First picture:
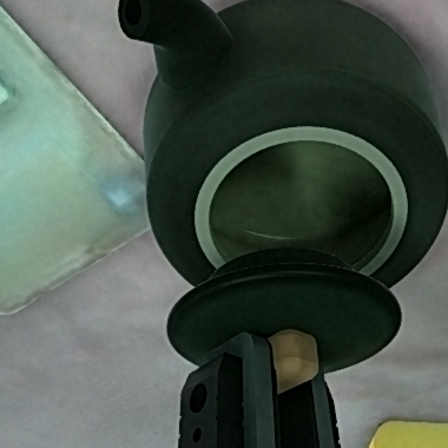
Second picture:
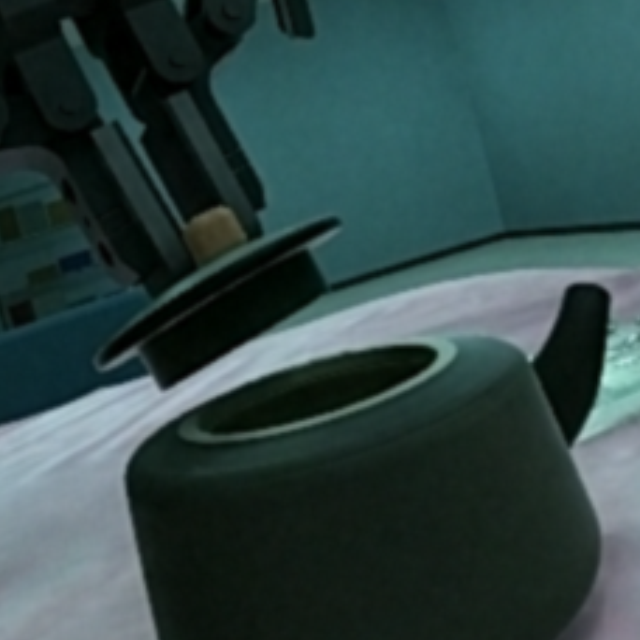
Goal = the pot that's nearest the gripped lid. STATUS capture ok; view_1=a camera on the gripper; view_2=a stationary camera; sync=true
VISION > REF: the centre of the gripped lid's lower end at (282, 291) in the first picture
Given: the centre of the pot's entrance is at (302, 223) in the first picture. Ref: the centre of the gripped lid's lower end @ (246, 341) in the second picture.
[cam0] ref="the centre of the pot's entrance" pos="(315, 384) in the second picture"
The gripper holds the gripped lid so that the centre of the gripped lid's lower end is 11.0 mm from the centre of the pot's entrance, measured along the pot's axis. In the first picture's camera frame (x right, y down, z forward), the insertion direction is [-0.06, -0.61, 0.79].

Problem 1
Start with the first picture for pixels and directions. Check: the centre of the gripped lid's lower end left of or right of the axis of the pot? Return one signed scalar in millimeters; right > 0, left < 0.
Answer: -7.2

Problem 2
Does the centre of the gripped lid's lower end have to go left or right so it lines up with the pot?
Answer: Right

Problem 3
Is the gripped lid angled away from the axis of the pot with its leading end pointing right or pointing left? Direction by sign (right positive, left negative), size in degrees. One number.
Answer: 1

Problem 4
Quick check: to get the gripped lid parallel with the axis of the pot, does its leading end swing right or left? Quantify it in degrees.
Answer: Left, 1°

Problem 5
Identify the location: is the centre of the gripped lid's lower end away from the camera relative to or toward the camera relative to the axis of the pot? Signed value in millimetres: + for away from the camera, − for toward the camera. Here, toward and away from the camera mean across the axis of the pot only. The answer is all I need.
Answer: 14.0

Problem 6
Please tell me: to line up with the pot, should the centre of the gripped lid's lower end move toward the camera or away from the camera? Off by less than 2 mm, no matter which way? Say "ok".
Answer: Toward

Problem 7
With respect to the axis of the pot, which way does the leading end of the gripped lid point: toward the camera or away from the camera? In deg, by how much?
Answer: Toward, 15°

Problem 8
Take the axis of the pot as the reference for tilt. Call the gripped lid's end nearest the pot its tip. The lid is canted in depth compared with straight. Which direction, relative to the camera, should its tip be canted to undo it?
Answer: Away from the camera
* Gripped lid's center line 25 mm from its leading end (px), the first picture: (288, 379)
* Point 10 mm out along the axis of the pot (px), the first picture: (305, 246)
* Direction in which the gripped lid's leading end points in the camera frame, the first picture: [-0.06, -0.79, 0.61]
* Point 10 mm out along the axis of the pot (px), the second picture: (301, 337)
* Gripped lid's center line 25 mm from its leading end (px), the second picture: (187, 239)
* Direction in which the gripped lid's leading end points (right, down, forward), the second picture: [0.49, 0.86, 0.15]
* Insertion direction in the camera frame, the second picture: [0.25, 0.94, 0.21]
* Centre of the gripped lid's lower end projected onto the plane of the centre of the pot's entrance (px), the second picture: (261, 389)
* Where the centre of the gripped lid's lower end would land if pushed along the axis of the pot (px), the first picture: (280, 264)

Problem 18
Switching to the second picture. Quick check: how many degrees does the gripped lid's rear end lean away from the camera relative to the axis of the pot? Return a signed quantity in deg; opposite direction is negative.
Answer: 6
